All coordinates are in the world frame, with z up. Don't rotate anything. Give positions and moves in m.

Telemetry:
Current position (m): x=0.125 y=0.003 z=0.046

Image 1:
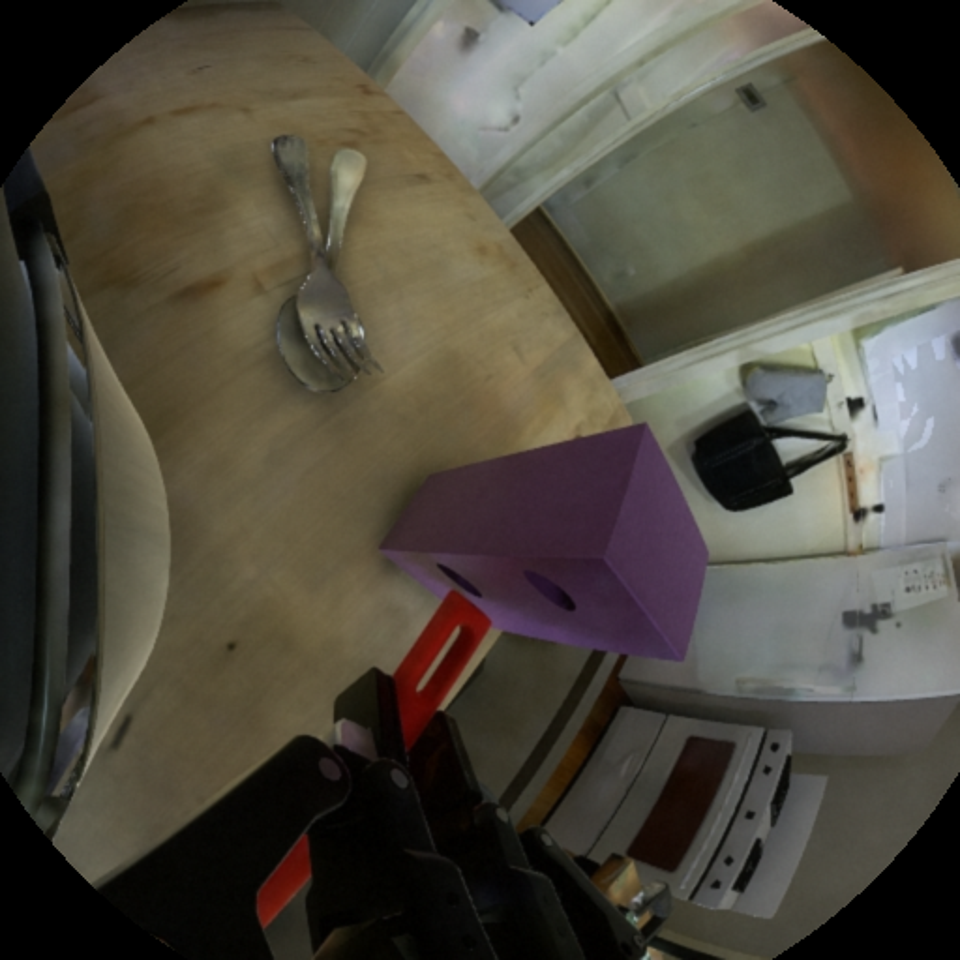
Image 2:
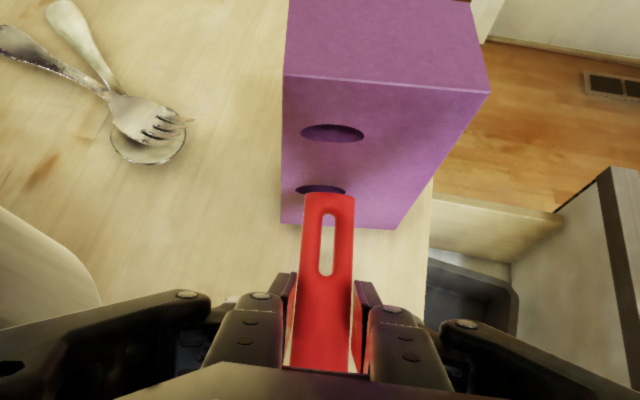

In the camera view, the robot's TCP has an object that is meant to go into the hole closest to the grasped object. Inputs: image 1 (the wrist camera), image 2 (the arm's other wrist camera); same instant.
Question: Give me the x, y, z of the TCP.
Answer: x=0.125 y=0.003 z=0.046
